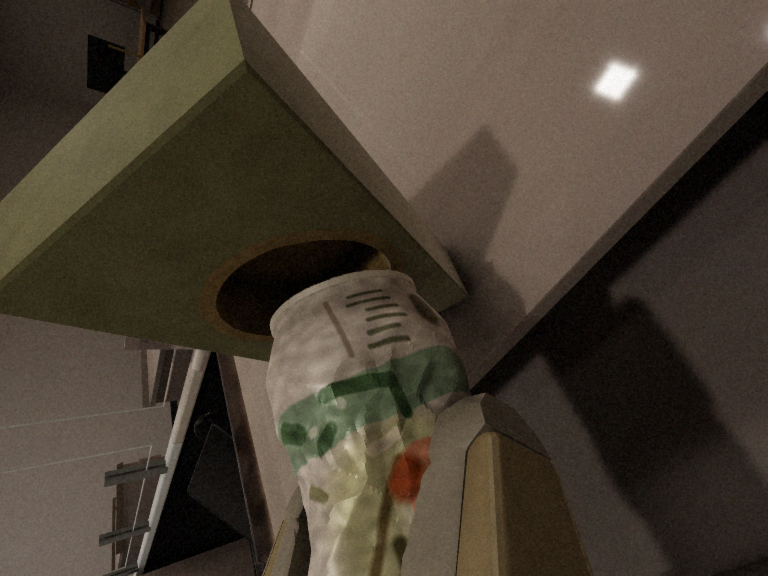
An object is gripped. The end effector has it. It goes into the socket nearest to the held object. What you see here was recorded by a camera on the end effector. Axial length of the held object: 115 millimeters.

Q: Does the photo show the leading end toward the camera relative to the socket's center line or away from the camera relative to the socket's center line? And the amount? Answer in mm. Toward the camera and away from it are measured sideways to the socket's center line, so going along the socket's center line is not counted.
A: Toward, 1.2 mm
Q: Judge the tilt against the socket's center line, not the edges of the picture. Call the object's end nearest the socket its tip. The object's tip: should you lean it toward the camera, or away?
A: away
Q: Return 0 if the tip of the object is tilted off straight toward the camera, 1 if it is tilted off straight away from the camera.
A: 0
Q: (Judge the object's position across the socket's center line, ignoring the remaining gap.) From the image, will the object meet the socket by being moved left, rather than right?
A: Yes
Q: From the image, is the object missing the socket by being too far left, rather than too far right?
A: No
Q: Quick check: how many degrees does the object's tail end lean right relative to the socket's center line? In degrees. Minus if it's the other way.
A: 0
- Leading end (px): (344, 308)
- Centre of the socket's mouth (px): (309, 294)
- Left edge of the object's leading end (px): (271, 330)
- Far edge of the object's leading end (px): (349, 331)
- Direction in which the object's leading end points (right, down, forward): [-0.32, -0.86, 0.40]
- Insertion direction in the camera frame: [-0.32, -0.83, 0.47]
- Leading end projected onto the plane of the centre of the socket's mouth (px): (337, 285)
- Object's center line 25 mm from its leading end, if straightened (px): (364, 370)
